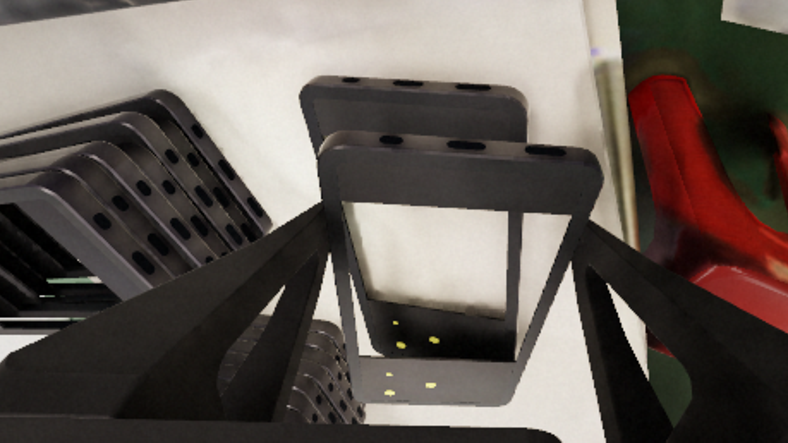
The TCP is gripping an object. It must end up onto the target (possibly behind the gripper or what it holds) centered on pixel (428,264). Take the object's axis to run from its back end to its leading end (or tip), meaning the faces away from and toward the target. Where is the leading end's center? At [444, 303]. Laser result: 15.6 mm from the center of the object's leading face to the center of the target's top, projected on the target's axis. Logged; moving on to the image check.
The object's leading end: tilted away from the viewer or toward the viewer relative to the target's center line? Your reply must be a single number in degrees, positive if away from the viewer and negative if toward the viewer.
-1
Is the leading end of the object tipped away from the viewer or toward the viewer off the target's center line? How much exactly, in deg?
toward, 1°
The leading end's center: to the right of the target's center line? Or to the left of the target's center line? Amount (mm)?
right, 10.6 mm
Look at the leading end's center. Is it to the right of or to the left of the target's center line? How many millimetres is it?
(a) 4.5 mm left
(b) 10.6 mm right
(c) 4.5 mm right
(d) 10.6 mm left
b
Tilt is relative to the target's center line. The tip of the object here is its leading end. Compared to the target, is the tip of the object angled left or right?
Left.
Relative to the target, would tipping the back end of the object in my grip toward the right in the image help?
No
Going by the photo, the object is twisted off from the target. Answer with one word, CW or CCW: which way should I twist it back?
CCW
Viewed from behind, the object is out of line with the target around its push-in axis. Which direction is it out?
Clockwise
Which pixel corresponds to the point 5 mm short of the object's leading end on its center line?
[444, 315]
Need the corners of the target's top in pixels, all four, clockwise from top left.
[290, 81], [530, 96], [515, 379], [372, 354]
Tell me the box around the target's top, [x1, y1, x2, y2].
[290, 81, 530, 379]
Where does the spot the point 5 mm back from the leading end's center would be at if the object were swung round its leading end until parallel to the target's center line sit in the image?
[441, 315]
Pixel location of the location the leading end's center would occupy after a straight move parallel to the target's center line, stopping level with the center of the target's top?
[453, 269]
